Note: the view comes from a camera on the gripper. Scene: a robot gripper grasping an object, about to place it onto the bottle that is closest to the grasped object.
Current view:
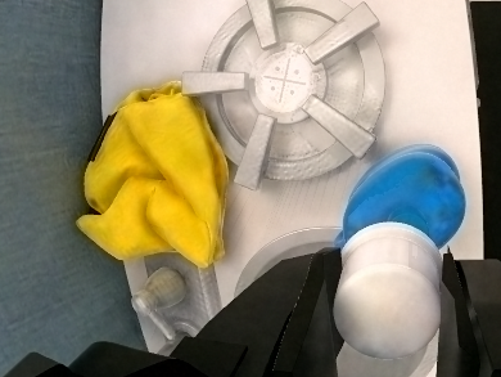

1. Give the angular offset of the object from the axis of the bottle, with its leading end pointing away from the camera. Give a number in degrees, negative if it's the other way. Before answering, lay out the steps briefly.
If it were straight, the object would be seen about 22° from end-on
It's seen about 20° from end-on
Its tail end leans 22 - 20 = 2° toward the camera, so its leading end points away from the camera
=> 2
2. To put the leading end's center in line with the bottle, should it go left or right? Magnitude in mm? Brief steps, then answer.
Leading end at (390,273), bottle at (407,233)
Gap along the axis ≈ 45.0 mm
Pushed straight on, it lands at (393,225)
Its miss has a component of 13.9 px left
Scale that way ≈ 2.82 px/mm
Offset = 13.9 / 2.82 = 4.9 mm
=> Right, 4.9 mm
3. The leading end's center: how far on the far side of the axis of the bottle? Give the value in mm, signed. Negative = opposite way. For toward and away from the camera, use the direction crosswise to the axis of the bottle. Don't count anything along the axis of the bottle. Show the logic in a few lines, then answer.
Leading end at (390,273), bottle at (407,233)
Gap along the axis ≈ 45.0 mm
Pushed straight on, it lands at (393,225)
Its miss has a component of 8.4 px toward the camera
Scale that way ≈ 2.71 px/mm
Offset = 8.4 / 2.71 = 3.1 mm
=> -3.1
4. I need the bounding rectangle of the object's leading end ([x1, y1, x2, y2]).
[337, 221, 443, 320]
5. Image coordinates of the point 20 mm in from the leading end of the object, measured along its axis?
(387,308)
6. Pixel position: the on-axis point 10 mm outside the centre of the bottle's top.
(407,242)
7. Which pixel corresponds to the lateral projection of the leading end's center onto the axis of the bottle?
(410,284)
